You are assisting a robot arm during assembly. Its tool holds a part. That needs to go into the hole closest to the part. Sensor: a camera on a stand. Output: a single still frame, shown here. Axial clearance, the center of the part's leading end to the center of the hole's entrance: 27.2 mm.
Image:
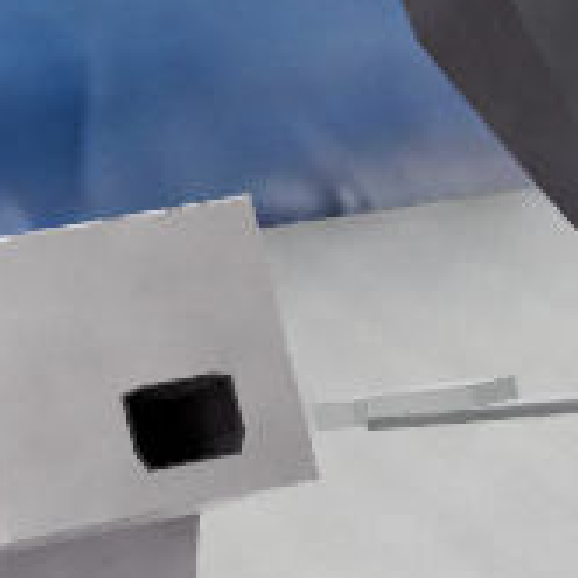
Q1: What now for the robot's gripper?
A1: Swing the part's tail end 6 deg up in the image, pivoting on its leading end. Shift the part 4.4 mm up in the image and 3.3 mm closer to the camera. Then slide it straight in.
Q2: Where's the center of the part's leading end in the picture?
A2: (331, 414)
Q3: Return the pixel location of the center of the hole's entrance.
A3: (185, 421)
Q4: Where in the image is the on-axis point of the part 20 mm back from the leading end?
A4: (432, 404)
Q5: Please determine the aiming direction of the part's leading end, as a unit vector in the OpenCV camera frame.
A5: [-0.25, 0.10, 0.96]
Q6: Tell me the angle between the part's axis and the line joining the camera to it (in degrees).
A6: 27
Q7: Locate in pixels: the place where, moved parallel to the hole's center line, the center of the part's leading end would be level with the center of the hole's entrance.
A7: (225, 449)
